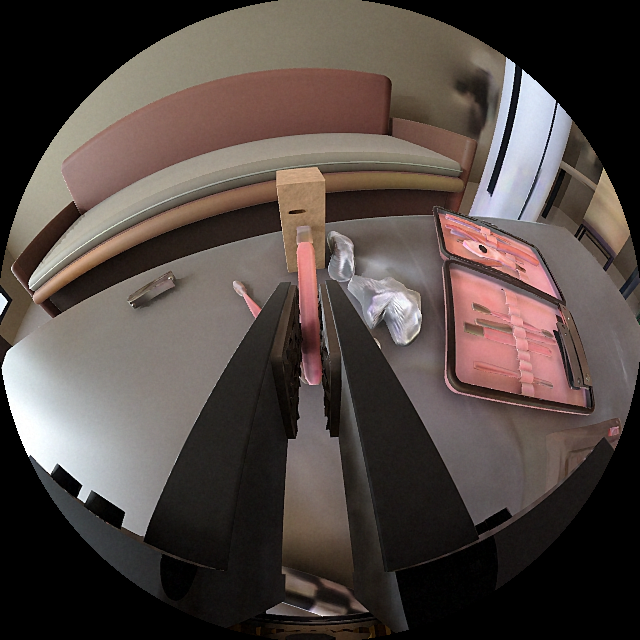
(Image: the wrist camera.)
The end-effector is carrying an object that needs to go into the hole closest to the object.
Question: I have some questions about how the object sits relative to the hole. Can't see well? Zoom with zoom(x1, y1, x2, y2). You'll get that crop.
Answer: zoom(240, 180, 340, 280)
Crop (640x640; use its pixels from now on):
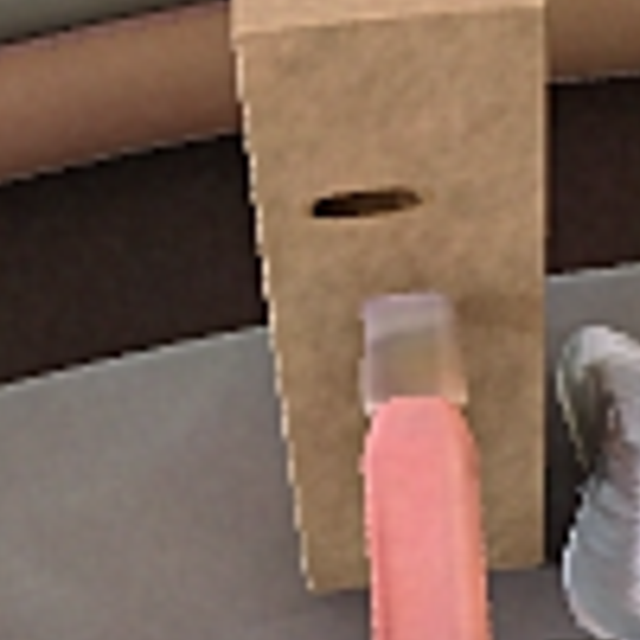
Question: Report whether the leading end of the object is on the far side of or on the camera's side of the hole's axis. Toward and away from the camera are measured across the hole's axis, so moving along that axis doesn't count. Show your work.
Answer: Leading end at (410, 299), hole at (366, 203)
Gap along the axis ≈ 2.6 mm
Pushed straight in, it lands at (407, 286)
Its miss has a component of 89.5 px away from the camera
Scale that way ≈ 9.67 px/mm
Offset = 89.5 / 9.67 = 9.3 mm
So: far side
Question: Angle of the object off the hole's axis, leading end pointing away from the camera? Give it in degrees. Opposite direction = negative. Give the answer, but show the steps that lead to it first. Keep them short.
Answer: Leading end at (410, 299)
30 mm back along its center line: (425, 546)
If it were straight, that would be at (455, 498)
The difference has a component of 44.5 px away from the camera
At about 10.33 px/mm, that's 44.5 / 10.33 = 4.3 mm
Its back end leans asin(4.3 / 30) = 8° that way, so its leading end points towards the camera
So: -8
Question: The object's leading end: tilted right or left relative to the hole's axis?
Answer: right
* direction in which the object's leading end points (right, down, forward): [-0.08, -0.89, 0.45]
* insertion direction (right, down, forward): [-0.16, -0.80, 0.58]
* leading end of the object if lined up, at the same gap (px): (369, 215)
